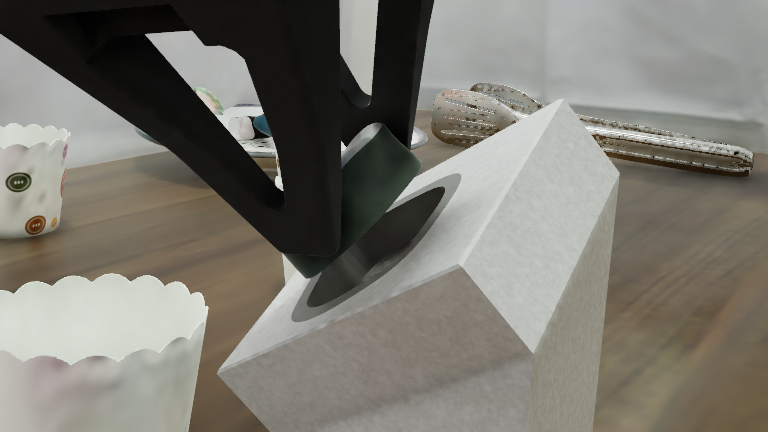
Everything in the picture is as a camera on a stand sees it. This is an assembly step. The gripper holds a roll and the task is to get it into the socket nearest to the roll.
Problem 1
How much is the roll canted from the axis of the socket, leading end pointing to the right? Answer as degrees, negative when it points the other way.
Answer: 5
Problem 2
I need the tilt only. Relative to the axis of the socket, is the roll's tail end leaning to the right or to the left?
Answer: left
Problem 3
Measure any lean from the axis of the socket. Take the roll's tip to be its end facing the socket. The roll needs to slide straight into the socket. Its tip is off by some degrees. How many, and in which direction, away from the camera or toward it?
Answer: 7 degrees, toward the camera.
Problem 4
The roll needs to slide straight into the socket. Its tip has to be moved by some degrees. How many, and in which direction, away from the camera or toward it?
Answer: 7 degrees, away from the camera.
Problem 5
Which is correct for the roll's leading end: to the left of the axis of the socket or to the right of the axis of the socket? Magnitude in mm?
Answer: 1.8 mm right
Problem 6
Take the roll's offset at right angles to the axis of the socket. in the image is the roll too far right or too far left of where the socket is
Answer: too far right
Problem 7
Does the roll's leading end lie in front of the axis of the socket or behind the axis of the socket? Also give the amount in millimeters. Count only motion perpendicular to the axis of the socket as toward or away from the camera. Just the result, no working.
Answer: 0.9 mm in front
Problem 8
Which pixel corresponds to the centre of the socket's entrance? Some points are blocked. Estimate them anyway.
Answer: (374, 245)
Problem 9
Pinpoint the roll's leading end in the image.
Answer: (365, 222)
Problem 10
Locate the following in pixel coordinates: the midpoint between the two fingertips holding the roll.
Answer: (348, 202)
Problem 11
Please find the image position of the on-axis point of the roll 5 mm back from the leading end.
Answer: (350, 207)
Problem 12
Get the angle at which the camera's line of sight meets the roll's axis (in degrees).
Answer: 84
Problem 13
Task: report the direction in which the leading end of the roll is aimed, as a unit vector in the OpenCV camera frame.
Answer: [0.70, 0.71, 0.11]
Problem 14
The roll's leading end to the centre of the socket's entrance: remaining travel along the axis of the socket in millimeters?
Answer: 5.7 mm
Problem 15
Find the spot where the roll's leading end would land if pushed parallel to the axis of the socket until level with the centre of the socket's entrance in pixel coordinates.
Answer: (380, 240)
